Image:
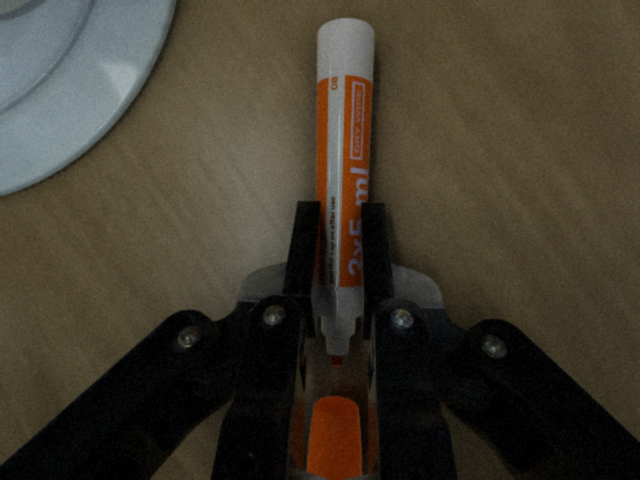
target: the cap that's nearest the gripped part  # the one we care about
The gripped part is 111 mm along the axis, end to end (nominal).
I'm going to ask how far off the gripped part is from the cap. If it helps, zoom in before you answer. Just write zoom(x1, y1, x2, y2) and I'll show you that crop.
zoom(250, 240, 440, 430)
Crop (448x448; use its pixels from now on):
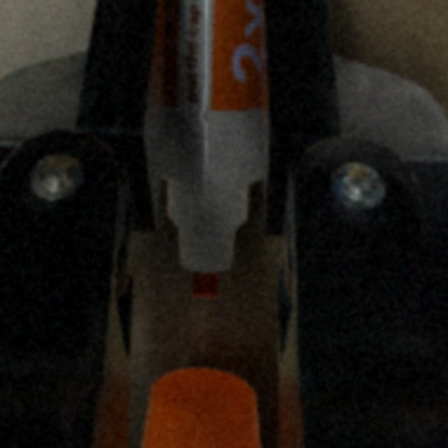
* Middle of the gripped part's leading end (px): [205, 301]
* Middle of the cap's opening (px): [203, 391]
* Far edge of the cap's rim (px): [204, 370]
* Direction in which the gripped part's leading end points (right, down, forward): [-0.02, 1.00, 0.05]
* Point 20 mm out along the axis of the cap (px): [208, 251]
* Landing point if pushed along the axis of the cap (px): [201, 384]
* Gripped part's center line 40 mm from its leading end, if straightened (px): [215, 25]
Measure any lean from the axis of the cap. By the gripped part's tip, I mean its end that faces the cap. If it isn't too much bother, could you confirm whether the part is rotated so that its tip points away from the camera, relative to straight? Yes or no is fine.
Yes
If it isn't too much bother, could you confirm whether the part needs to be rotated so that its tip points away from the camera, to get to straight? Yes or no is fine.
No
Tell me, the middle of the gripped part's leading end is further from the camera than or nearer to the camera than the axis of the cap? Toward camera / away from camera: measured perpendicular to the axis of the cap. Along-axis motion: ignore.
Further
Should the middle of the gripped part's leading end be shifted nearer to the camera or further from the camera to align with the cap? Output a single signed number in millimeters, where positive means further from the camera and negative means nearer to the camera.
-1.8
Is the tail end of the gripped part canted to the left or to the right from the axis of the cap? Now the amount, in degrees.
Left, 0.7°
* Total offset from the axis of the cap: 1.8 mm
